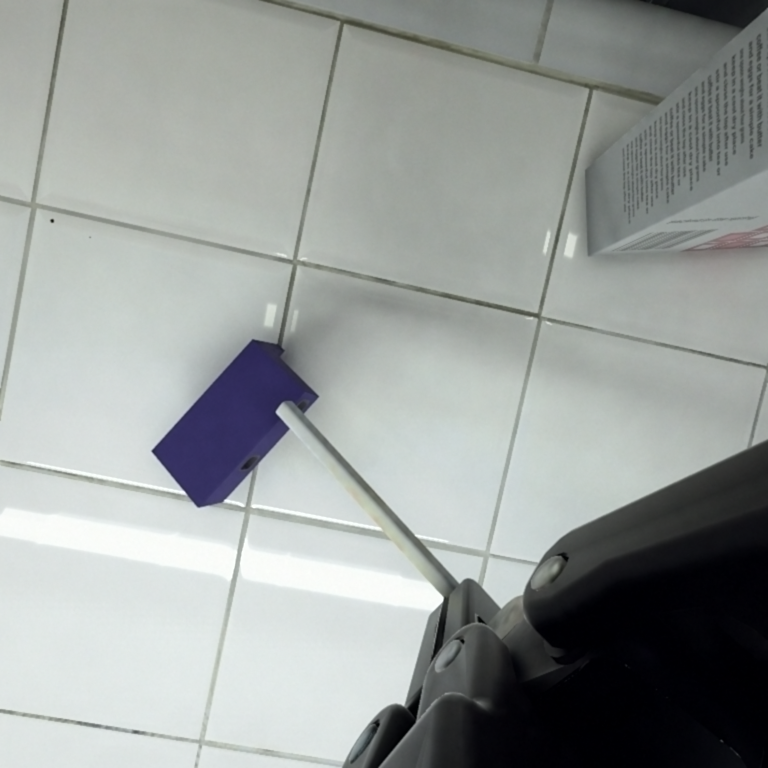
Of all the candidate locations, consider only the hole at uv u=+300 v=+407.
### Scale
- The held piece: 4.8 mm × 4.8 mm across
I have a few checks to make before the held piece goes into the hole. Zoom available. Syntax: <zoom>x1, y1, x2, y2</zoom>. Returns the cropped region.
<zoom>180, 320, 340, 480</zoom>
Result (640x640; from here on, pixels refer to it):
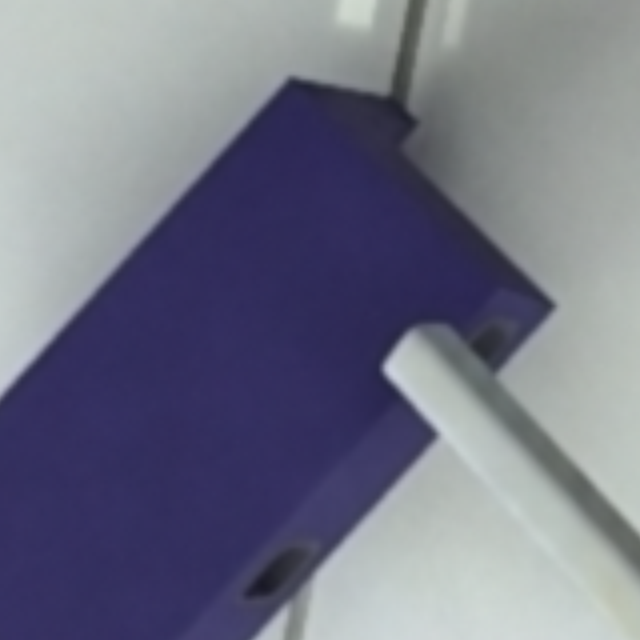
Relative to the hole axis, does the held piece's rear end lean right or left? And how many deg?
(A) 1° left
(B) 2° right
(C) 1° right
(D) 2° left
D
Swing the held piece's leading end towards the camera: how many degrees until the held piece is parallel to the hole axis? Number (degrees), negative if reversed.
7
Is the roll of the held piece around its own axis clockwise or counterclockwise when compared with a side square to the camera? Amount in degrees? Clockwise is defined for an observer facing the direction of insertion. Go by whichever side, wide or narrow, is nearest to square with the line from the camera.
Hard to tell from this view: somewhere between 25° counterclockwise and 53° counterclockwise. I'd look again from closer, or from another side.
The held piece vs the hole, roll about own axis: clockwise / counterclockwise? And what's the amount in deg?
Hard to tell from this view: probably between 2° clockwise and 27° counterclockwise. A closer look or another angle would help.
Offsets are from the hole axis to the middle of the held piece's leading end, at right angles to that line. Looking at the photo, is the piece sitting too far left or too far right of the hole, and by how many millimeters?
Too far left, 3 mm
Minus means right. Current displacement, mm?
3 mm
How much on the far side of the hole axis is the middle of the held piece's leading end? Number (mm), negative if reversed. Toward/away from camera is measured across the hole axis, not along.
-17
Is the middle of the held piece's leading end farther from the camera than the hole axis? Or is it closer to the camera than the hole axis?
Closer
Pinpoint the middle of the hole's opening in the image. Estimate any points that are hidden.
(480, 351)
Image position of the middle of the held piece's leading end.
(417, 348)
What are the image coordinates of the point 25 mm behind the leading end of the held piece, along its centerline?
(635, 588)
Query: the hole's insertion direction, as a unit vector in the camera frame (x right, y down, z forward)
[-0.71, -0.66, 0.24]
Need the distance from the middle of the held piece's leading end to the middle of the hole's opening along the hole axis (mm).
3 mm
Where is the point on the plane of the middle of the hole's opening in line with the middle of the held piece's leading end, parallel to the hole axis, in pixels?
(394, 324)
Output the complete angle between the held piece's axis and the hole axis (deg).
7°
